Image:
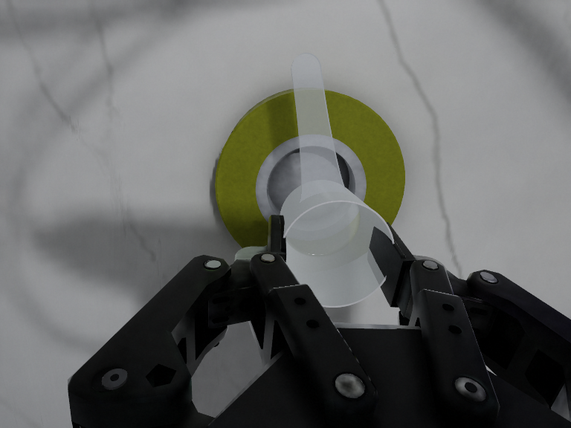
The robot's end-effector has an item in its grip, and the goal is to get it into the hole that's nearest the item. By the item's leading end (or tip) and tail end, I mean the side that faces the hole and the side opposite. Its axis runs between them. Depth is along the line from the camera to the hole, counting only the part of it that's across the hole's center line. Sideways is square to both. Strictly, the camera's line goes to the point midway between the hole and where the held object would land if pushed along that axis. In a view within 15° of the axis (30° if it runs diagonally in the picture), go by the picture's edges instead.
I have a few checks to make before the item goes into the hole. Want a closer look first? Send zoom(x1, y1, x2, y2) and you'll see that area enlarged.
zoom(160, 90, 400, 330)
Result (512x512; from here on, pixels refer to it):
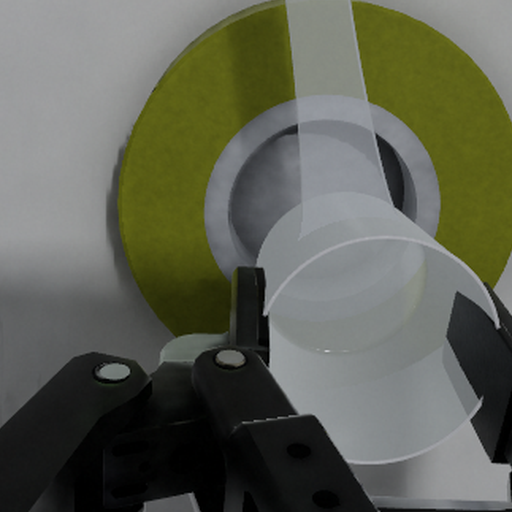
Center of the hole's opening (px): (322, 214)
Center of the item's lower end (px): (340, 275)
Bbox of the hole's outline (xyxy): [227, 119, 416, 300]
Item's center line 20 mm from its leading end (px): (353, 303)
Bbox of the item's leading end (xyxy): [255, 191, 425, 354]
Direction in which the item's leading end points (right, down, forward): [-0.05, -0.30, 0.95]
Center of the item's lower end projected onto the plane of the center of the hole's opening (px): (334, 258)
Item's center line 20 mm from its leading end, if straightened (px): (353, 309)
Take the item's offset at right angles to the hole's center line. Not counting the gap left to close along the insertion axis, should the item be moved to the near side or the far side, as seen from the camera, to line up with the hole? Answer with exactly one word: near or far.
near
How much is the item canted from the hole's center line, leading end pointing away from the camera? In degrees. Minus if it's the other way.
3.9
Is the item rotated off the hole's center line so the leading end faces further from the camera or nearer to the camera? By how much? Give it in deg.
Further, 3.9°
